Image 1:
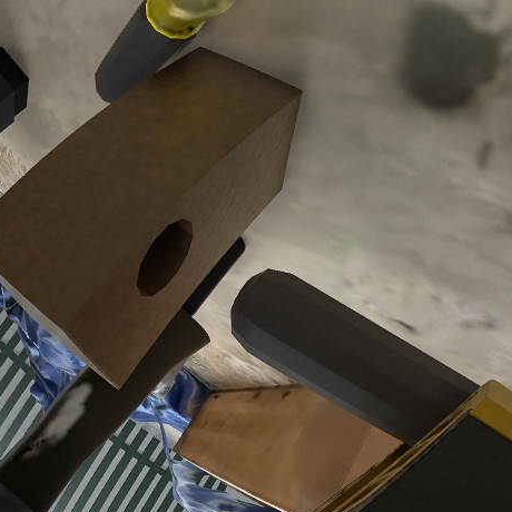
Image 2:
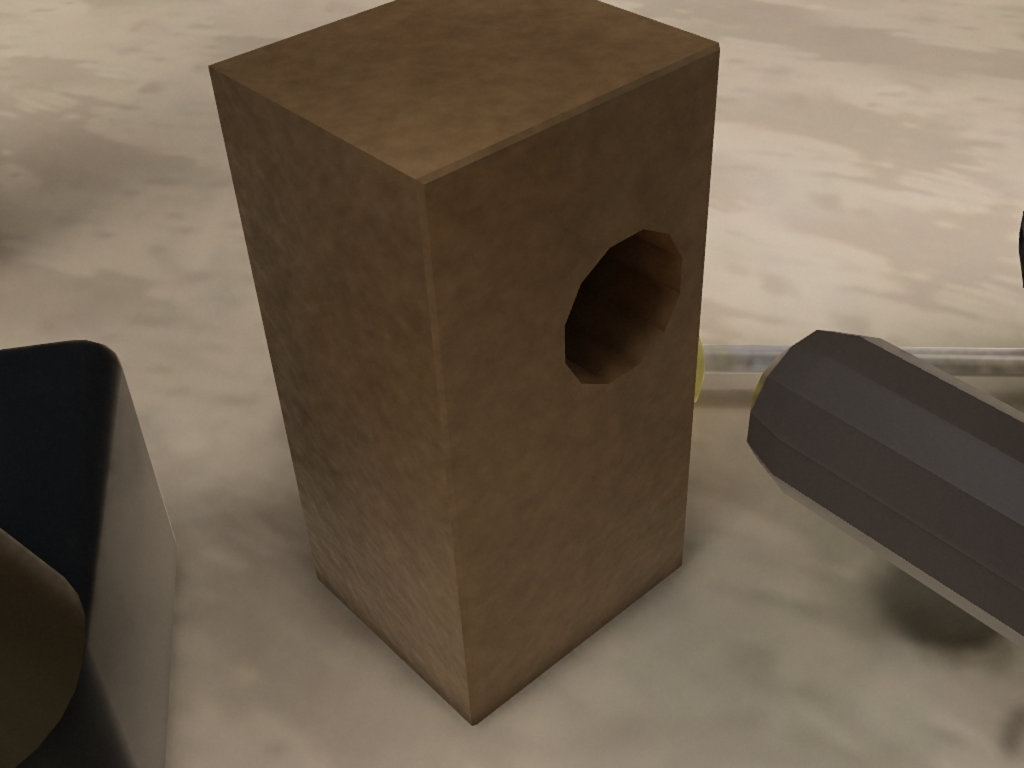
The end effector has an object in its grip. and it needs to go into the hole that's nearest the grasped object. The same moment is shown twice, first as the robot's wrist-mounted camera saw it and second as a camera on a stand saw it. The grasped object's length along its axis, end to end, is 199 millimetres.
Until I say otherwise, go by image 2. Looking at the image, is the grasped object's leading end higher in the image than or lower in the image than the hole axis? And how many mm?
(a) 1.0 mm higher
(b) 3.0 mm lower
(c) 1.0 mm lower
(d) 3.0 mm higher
a
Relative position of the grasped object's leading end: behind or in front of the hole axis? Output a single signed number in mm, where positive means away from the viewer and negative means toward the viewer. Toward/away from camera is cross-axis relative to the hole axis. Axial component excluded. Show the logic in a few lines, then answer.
Image 2: leading end at [776, 385], hole at [625, 309]
Image 1: leading end at [242, 295], hole at [166, 258]
Let g be the gap along the axis, d the offset away from image 2's camera, and s the offset downward in image 2
s ≈ -1.0 mm
In image 2 it looks 23.1 mm out along the axis: 0.83 g + 0.56 d = 23.1
In image 1 it looks -2.6 mm across the axis (down is positive): -0.91 d - 0.41 s = -2.6
Solving: g = 25.6 mm, d = 3.3 mm
So: 3.3
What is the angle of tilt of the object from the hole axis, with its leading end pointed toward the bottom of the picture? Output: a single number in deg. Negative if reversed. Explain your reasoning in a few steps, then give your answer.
Leading end at [776, 385]
30 mm back along its center line: [974, 497]
If it were straight, that would be at [974, 494]
The difference has a component of 2.1 px toward the bottom of the picture
At about 8.27 px/mm, that's 2.1 / 8.27 = 0.3 mm
Its back end leans asin(0.3 / 30) = 1° that way, so its leading end points toward the top of the picture
So: -1
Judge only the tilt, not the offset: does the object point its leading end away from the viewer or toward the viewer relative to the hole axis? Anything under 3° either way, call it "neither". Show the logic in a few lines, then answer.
Leading end at [776, 385]
30 mm back along its center line: [974, 497]
If it were straight, that would be at [974, 494]
The difference has a component of 0.8 px away from the viewer
At about 2.37 px/mm, that's 0.8 / 2.37 = 0.3 mm
Its back end leans asin(0.3 / 30) = 1° that way, so its leading end points toward the viewer
So: neither
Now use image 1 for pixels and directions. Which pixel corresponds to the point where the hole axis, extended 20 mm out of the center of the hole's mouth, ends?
[221, 294]
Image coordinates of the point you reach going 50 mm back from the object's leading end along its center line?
[405, 391]
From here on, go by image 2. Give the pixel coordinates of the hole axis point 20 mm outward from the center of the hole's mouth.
[730, 368]
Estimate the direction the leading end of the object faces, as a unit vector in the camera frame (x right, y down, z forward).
[-0.67, -0.45, 0.59]
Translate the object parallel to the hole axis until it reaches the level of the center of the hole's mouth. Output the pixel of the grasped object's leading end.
[639, 309]
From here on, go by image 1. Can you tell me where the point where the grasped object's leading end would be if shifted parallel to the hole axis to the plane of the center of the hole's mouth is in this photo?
[168, 248]
